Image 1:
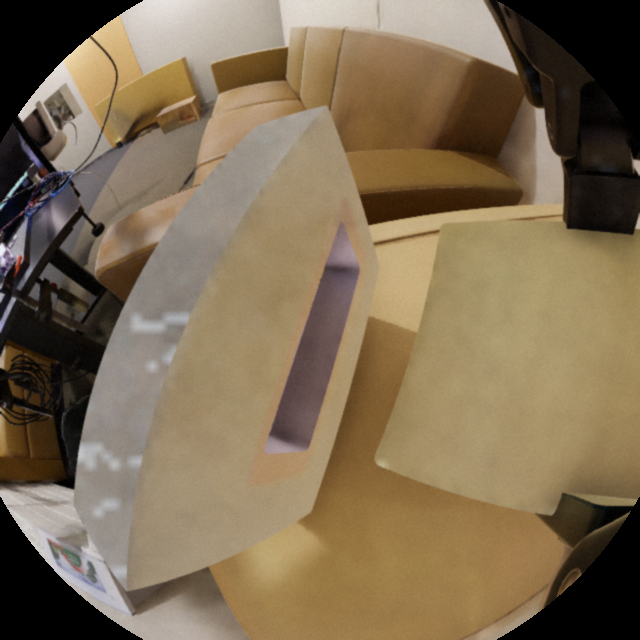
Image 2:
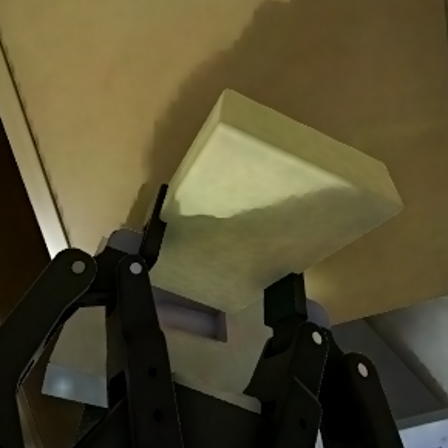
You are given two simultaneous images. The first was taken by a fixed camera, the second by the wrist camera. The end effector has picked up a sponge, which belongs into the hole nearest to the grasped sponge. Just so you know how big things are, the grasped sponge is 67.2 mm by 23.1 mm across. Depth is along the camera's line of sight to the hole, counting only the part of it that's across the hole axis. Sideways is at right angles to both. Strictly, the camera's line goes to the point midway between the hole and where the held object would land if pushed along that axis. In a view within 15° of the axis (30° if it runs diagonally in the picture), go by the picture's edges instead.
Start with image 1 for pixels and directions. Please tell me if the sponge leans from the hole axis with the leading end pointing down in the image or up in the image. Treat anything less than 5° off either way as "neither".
neither
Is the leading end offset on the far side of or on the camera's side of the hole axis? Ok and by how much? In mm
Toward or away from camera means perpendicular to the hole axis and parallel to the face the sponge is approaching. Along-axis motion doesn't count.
camera's side, 1.3 mm
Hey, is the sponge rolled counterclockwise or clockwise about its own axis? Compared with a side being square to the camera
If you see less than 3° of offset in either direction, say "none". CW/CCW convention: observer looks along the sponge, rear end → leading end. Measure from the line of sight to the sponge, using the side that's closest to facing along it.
clockwise
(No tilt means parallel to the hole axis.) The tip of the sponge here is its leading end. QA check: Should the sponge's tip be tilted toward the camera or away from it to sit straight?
The tip should be tilted 18° toward the camera.
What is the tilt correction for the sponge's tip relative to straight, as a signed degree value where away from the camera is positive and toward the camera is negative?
-18°
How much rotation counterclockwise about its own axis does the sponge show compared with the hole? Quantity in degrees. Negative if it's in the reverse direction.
-2
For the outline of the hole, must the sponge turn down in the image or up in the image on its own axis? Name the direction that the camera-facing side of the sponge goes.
down
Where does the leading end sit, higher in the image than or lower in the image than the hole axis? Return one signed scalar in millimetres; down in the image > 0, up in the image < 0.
-3.9
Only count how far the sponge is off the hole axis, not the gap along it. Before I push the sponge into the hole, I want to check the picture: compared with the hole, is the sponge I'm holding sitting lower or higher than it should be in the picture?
higher
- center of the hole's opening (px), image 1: [324, 337]
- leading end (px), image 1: [429, 339]
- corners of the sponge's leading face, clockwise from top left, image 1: [439, 221], [454, 268], [401, 462], [368, 462]
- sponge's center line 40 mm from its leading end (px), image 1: [575, 357]
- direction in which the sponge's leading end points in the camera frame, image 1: [-0.73, -0.08, 0.68]
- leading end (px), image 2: [183, 276]
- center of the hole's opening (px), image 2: [172, 307]
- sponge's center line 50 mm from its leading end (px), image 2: [222, 236]
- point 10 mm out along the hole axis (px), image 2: [177, 297]
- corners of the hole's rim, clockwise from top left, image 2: [122, 274], [224, 302], [227, 343], [111, 313]
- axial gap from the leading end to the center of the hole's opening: 30.9 mm
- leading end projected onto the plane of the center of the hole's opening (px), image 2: [167, 309]
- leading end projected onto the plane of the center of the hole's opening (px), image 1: [325, 324]
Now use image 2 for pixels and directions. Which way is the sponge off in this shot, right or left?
It's off to the left.
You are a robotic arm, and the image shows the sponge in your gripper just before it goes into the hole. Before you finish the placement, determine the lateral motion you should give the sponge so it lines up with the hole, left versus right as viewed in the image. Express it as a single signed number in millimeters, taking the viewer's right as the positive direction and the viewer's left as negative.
+2.4 mm
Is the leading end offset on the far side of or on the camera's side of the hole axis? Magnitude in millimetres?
camera's side, 3.3 mm
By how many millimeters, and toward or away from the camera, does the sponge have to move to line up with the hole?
3.3 mm away from the camera.
